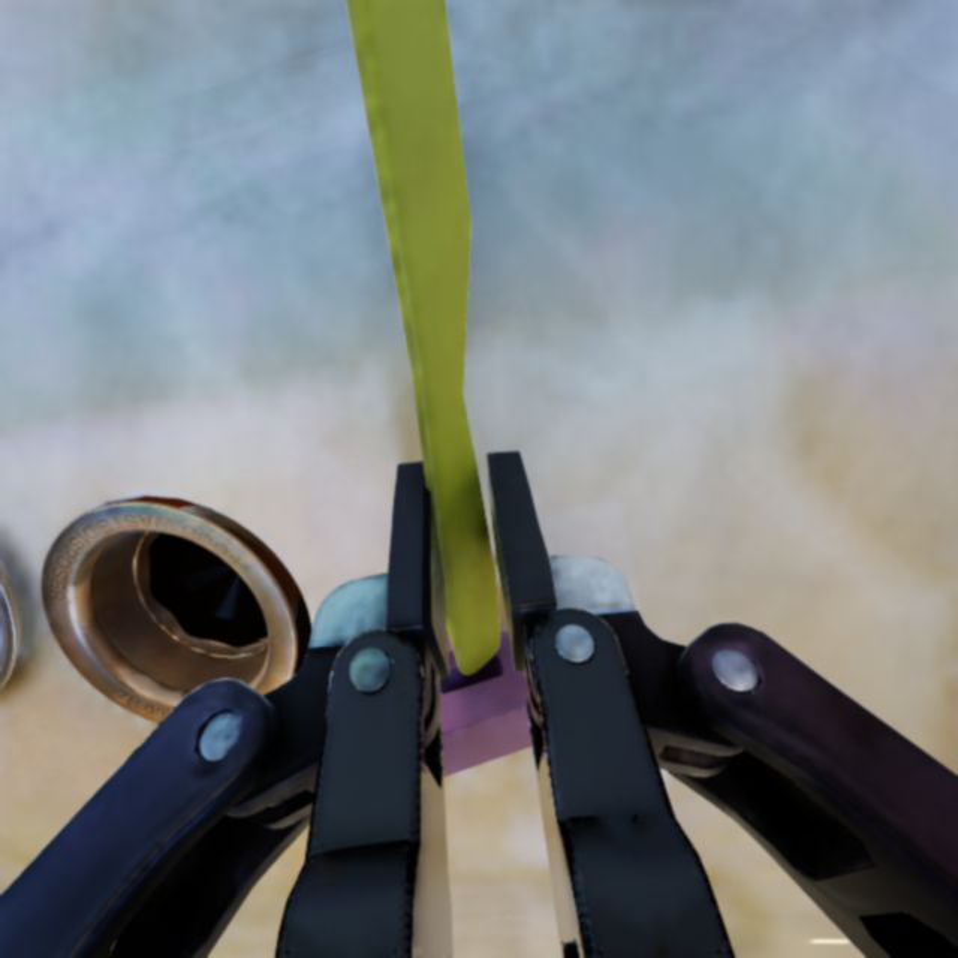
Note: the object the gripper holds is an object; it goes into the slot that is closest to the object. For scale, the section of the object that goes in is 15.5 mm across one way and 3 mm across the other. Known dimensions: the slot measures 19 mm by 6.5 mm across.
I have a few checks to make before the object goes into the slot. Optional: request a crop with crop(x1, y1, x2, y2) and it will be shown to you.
crop(380, 470, 610, 700)
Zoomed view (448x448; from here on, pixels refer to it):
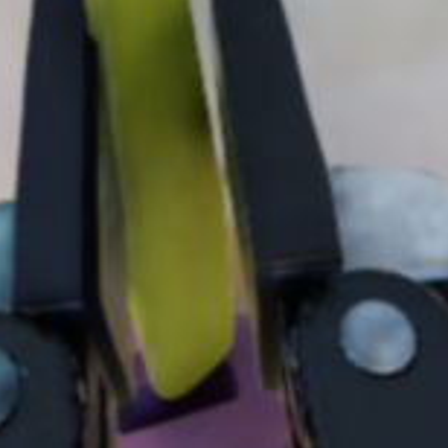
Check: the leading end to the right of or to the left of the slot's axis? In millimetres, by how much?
right, 3.6 mm
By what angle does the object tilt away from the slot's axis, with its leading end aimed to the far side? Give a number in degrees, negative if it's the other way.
-3
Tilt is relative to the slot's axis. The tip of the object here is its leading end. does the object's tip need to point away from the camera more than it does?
yes
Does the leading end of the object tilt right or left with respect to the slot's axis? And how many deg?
left, 1°
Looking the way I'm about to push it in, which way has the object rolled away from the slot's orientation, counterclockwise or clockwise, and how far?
Counterclockwise, 28°.
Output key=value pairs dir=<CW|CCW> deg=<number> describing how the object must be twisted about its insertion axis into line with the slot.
dir=CW deg=28
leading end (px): (196, 374)
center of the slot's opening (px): (174, 396)
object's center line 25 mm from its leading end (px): (179, 258)
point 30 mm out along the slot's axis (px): (150, 273)
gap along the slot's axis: 5.7 mm
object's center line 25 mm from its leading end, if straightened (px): (178, 268)
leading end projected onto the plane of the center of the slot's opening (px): (199, 395)
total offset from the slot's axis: 3.6 mm
